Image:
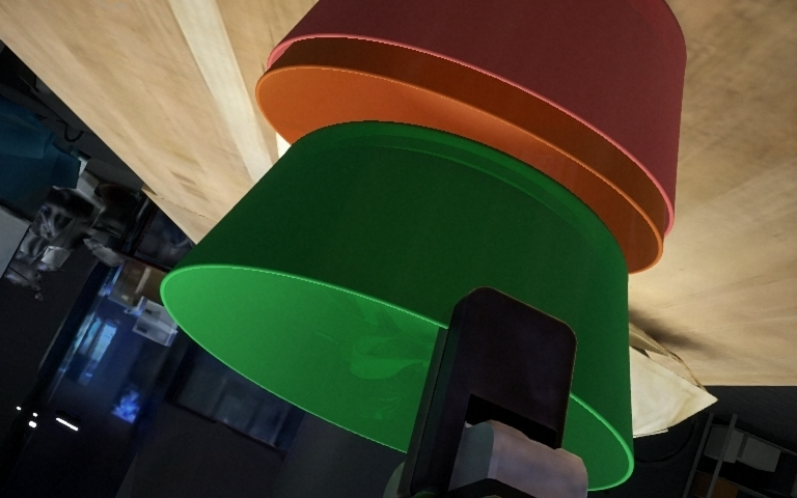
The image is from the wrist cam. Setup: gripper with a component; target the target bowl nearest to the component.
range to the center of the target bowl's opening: 22.0 cm
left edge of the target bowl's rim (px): (261, 103)
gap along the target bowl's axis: 14.6 mm
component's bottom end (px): (449, 233)

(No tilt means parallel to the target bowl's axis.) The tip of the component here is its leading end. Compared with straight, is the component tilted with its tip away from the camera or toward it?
It's tilted with its tip away from the camera.

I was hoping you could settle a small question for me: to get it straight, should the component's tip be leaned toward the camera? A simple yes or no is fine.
Yes
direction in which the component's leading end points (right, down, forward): [0.36, -0.84, 0.41]

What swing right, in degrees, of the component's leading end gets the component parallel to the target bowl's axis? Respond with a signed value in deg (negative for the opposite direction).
1.3
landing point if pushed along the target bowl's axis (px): (469, 185)

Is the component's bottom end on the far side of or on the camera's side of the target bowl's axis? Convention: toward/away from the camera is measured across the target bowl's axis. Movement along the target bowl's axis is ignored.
camera's side

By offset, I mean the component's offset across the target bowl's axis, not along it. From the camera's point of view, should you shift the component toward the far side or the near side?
The far side
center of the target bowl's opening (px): (451, 184)
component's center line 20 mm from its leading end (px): (423, 296)
